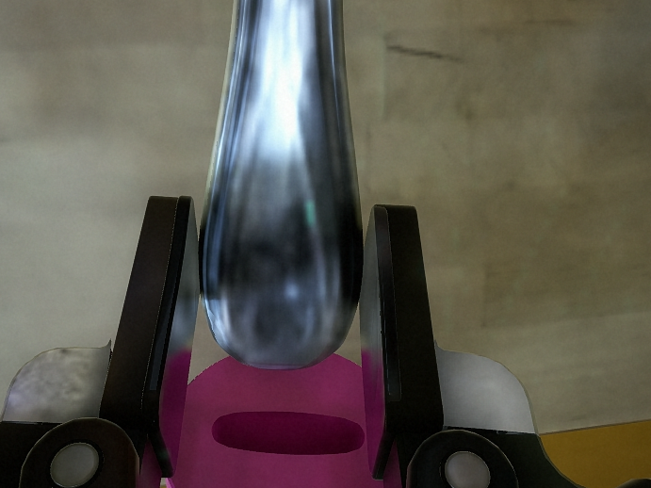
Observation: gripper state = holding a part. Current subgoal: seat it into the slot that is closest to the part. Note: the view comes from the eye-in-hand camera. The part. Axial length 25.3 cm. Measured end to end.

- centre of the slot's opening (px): [288, 432]
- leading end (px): [277, 367]
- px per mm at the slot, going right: 4.7
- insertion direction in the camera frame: [-0.06, 0.79, 0.61]
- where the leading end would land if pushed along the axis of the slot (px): [273, 440]

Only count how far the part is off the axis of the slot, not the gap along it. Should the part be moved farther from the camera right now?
Yes

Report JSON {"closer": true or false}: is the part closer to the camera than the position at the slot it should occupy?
{"closer": true}

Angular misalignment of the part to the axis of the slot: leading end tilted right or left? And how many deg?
right, 1 deg

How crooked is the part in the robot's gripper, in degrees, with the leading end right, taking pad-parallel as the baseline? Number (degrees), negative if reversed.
0

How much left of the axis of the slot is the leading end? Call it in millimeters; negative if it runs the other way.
+3.1

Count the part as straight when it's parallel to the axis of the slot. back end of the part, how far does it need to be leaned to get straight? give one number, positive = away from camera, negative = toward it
-9°
